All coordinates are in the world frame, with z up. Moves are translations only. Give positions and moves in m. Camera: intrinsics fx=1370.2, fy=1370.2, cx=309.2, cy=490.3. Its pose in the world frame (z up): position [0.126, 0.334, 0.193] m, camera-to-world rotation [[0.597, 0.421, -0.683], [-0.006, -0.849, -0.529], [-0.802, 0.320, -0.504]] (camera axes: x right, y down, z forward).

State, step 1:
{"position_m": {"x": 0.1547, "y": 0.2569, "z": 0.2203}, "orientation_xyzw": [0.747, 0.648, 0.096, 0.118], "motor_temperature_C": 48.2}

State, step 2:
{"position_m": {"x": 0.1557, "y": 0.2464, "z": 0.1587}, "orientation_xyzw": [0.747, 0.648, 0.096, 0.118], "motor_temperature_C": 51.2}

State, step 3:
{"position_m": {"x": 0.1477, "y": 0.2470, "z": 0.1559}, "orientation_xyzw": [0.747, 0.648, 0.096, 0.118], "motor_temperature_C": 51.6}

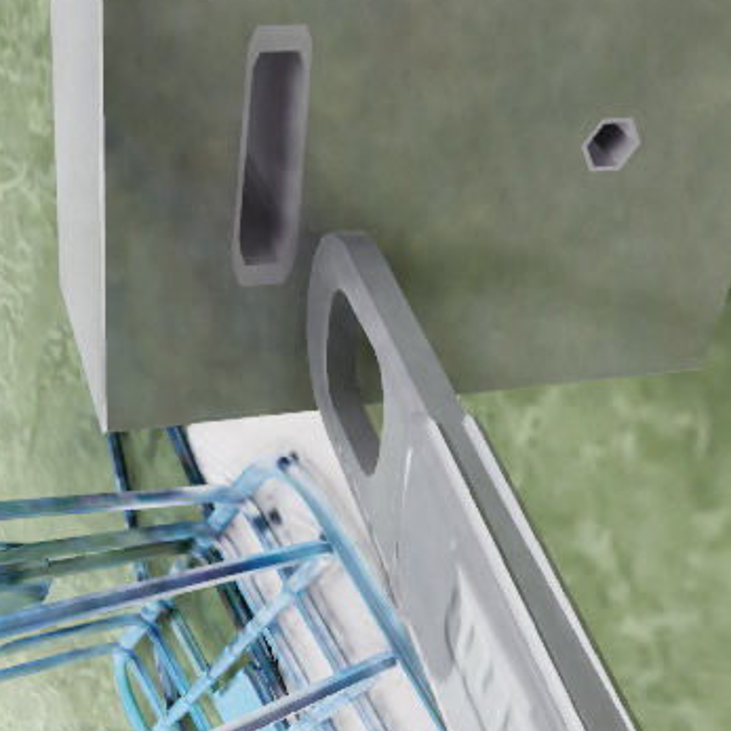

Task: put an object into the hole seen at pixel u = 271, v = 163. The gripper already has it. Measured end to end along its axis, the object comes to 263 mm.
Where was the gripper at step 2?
{"x": 0.1557, "y": 0.2464, "z": 0.1587}
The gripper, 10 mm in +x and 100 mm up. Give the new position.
{"x": 0.1577, "y": 0.2470, "z": 0.2559}
